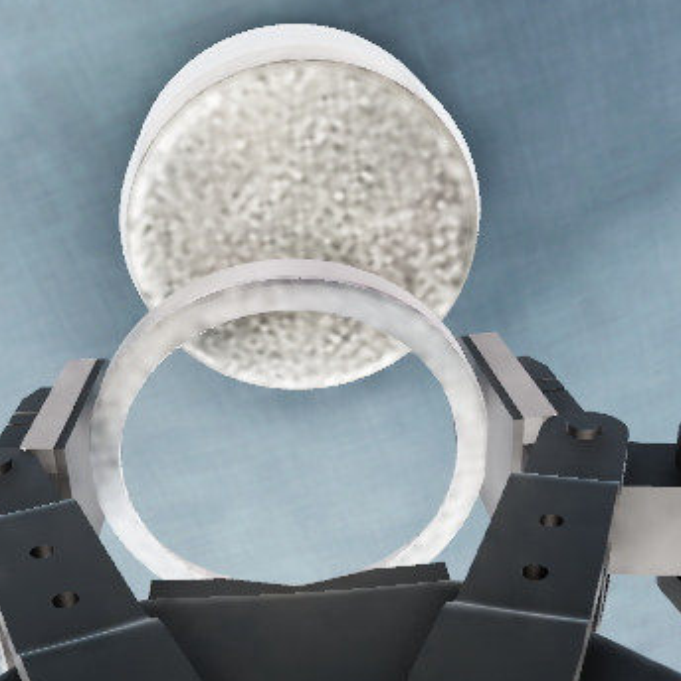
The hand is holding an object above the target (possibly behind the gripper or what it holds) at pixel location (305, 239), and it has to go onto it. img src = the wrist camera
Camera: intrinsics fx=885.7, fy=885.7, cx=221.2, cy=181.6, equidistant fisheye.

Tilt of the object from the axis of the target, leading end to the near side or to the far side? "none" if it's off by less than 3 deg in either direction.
Far side
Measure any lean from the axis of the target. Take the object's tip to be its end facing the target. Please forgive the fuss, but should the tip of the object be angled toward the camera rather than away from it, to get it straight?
Yes
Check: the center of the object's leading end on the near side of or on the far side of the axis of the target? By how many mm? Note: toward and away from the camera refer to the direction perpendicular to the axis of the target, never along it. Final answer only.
30.5 mm to the far side
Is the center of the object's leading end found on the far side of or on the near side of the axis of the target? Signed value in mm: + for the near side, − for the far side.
-30.5
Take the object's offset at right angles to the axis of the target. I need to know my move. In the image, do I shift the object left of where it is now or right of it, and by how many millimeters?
Right of it, 6.8 mm
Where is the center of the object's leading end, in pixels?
[288, 440]
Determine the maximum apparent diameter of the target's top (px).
357
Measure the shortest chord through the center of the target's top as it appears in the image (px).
328
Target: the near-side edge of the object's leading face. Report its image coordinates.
[263, 260]
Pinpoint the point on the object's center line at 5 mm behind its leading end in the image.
[289, 457]
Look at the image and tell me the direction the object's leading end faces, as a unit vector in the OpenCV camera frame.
[0.03, -0.24, 0.97]
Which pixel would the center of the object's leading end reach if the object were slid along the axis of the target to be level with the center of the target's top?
[285, 408]
